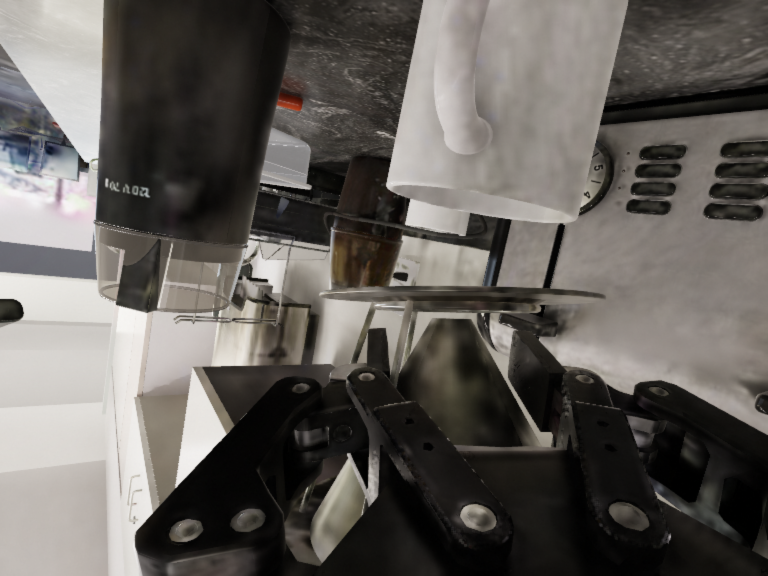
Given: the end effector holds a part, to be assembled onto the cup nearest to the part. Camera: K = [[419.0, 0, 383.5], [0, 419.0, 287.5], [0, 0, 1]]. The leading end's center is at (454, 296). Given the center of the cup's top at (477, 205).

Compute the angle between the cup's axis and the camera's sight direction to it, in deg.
84
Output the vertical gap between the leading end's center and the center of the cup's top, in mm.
37
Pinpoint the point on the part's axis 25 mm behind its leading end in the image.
(454, 363)
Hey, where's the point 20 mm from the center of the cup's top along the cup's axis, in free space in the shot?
(467, 252)
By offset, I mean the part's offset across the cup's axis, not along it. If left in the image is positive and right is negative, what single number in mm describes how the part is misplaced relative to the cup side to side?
+1 mm
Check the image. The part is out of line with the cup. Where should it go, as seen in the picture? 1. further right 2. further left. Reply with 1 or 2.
1
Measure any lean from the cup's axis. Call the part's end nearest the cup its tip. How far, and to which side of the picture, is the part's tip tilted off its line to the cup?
12° to the left
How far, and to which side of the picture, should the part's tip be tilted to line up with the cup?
12° to the right
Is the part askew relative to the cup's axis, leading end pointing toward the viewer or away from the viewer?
Away
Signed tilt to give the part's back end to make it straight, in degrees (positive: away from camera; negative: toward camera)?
+9°
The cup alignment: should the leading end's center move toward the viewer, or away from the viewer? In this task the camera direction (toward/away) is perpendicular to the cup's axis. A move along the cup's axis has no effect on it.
Away
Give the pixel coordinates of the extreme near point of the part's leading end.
(449, 285)
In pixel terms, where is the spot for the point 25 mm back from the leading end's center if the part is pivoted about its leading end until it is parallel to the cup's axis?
(441, 359)
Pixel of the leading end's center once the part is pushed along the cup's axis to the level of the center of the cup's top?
(476, 197)
